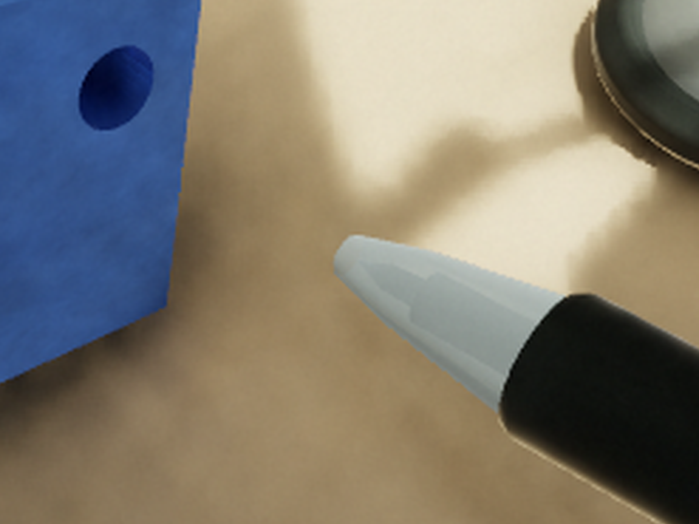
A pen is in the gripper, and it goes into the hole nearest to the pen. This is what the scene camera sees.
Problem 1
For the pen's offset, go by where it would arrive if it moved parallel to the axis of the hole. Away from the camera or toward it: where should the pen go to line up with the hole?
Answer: Toward it
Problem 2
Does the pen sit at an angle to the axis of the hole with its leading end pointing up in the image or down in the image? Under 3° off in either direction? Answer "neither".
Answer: Down
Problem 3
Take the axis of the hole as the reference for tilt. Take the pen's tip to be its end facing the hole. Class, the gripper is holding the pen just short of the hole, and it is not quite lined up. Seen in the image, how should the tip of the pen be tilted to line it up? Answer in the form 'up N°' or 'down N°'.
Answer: up 7°
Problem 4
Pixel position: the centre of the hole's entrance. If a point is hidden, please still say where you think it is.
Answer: x=117, y=89
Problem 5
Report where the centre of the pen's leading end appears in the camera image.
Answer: x=347, y=255
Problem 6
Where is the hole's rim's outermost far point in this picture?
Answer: x=142, y=108
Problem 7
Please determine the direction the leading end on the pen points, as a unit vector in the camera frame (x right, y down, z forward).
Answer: [-0.69, -0.43, 0.58]
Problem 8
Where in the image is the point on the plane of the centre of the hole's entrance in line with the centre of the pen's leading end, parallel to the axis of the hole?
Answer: x=129, y=91
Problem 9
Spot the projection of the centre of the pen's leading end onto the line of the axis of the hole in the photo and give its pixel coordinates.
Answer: x=336, y=255
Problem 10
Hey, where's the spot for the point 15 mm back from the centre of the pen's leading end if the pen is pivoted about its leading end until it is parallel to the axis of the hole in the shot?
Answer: x=500, y=370
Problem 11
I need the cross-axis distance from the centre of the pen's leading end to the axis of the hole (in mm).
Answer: 1.6
